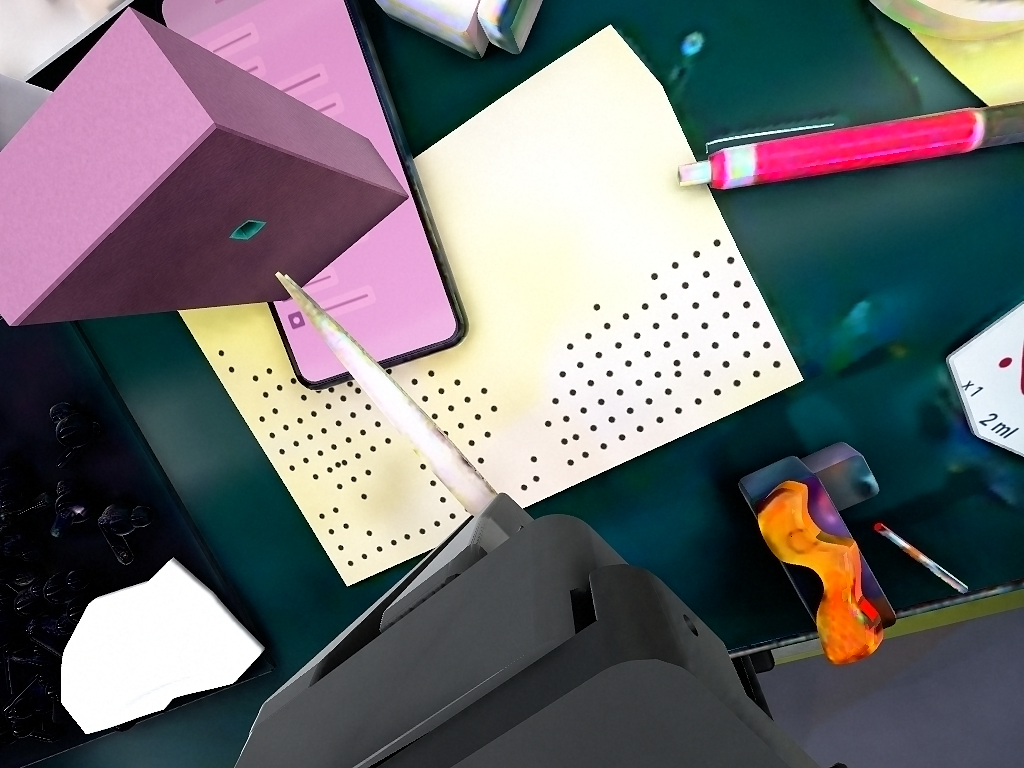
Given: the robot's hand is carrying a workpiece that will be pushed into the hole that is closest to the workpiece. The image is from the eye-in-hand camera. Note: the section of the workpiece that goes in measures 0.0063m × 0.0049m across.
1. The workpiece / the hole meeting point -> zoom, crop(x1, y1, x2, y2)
crop(170, 200, 350, 380)
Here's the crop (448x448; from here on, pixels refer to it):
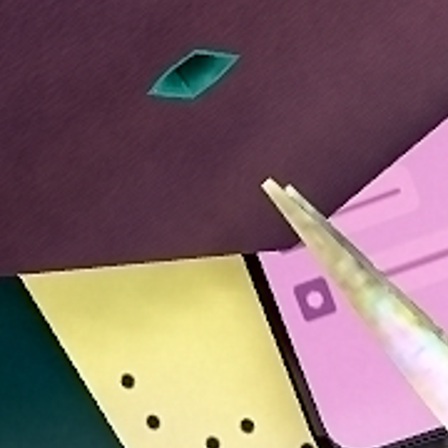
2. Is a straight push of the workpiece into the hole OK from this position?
Not yet. Tilt the workpiece's tail end 5° to the left, pivoting on its leading end. Turn it 12° anticlockwise, as seen from its tail end. Shift the workpiece 6.3 mm toward the viewer. Then guide it straight in.
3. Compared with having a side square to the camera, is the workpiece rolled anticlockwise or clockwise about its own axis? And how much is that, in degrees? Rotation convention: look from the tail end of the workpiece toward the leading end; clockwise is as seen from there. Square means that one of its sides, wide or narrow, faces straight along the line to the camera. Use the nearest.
anticlockwise, 12°
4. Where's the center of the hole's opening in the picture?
(194, 74)
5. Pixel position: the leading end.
(276, 184)
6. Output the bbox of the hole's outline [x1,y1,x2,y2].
[154, 53, 232, 94]
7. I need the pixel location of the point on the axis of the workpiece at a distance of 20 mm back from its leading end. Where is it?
(395, 319)
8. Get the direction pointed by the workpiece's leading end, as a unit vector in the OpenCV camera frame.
[-0.65, -0.76, -0.06]
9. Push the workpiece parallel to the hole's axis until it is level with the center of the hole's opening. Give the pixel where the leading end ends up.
(208, 93)
